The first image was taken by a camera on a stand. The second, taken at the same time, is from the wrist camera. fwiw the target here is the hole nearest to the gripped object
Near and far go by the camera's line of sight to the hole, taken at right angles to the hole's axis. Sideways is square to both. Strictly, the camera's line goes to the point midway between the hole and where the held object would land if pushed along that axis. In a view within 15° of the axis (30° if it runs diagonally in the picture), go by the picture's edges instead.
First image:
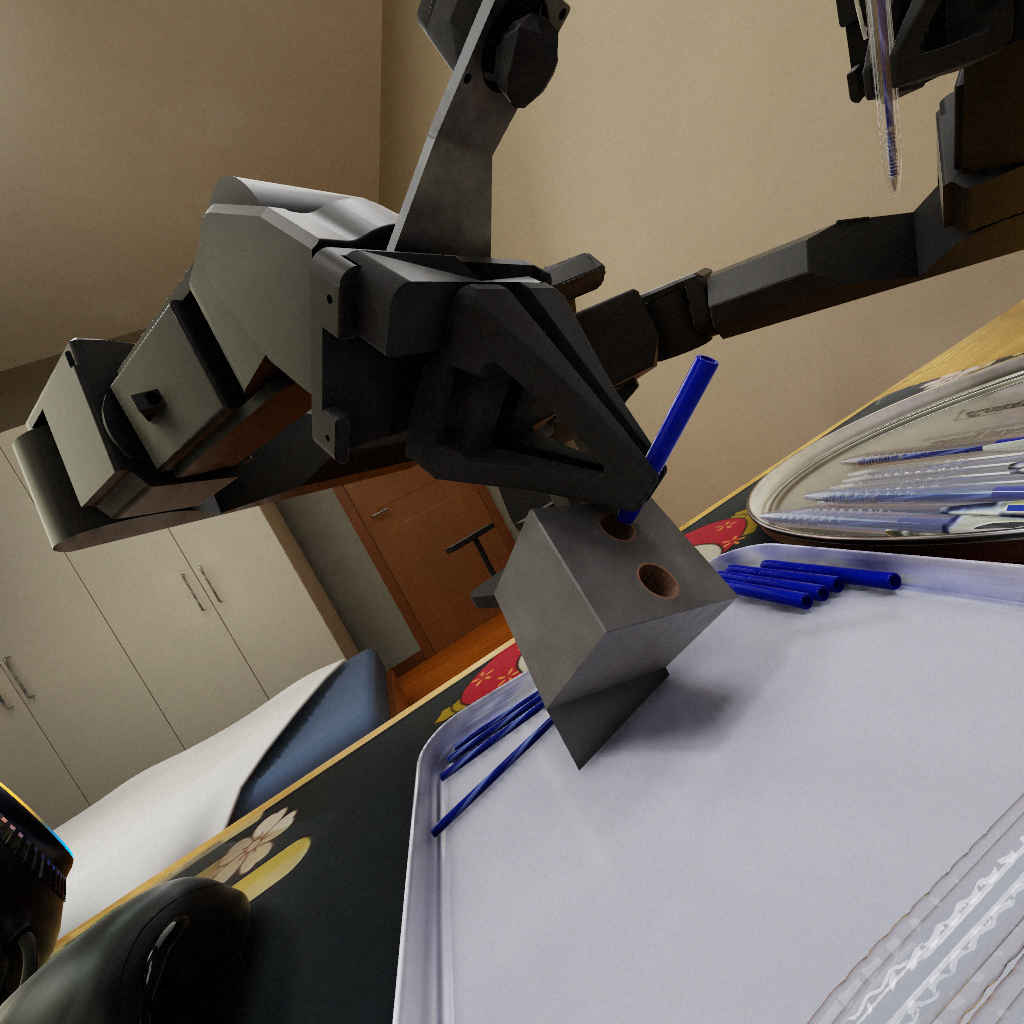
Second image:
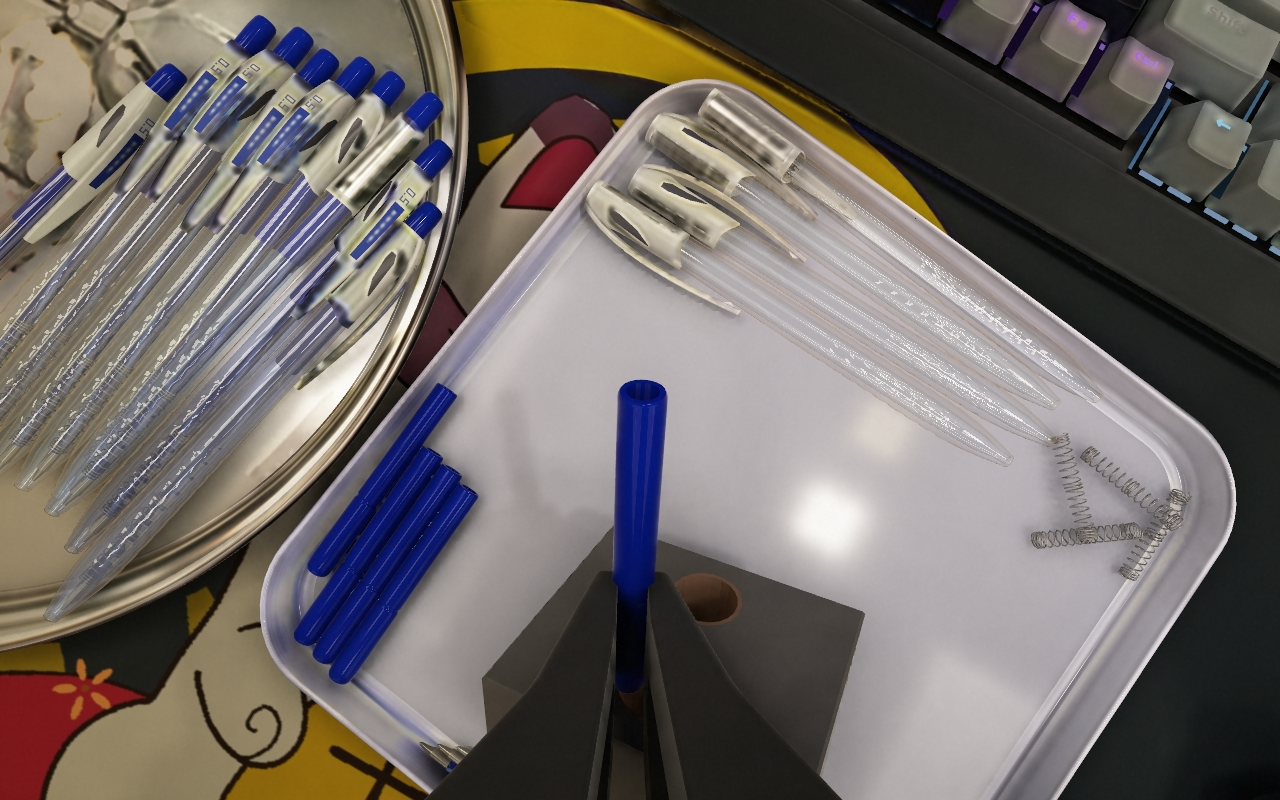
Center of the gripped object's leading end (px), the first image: (624, 520)
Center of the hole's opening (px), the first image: (617, 526)
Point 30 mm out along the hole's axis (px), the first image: (662, 453)
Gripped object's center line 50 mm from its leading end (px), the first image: (696, 381)
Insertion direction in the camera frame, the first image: [-0.28, 0.72, 0.63]
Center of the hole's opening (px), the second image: (655, 685)
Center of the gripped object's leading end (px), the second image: (628, 681)
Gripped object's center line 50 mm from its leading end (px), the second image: (641, 431)
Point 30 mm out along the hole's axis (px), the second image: (665, 543)
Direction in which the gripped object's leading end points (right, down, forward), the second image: [-0.04, 0.85, 0.53]
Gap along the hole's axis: 0.6 mm
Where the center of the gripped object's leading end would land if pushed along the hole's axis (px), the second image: (628, 684)
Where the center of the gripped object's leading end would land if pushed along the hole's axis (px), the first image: (623, 521)

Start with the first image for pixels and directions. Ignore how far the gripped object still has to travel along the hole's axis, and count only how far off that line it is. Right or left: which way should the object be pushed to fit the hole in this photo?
It should be pushed to the left.

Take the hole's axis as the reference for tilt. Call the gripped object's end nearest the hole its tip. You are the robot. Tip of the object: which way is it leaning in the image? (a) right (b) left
a

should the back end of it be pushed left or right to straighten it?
right

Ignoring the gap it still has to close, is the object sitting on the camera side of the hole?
No
